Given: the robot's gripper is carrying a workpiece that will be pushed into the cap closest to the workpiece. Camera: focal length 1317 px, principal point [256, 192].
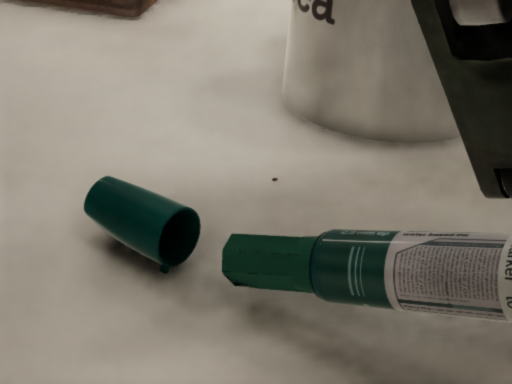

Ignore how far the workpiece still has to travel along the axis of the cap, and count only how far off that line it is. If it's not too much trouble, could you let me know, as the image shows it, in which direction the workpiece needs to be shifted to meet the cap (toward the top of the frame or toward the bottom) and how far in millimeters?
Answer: Toward the bottom of the frame, 1.4 mm
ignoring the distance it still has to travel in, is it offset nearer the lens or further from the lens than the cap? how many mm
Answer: further from the lens, 2.1 mm
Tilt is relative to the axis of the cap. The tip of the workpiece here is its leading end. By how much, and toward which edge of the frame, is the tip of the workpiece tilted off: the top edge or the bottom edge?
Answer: 18° toward the bottom edge
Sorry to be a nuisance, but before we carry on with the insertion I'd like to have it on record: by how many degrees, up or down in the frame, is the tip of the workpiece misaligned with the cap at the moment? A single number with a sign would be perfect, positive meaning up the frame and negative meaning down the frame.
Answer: -18°
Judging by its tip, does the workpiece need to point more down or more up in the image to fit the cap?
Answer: up
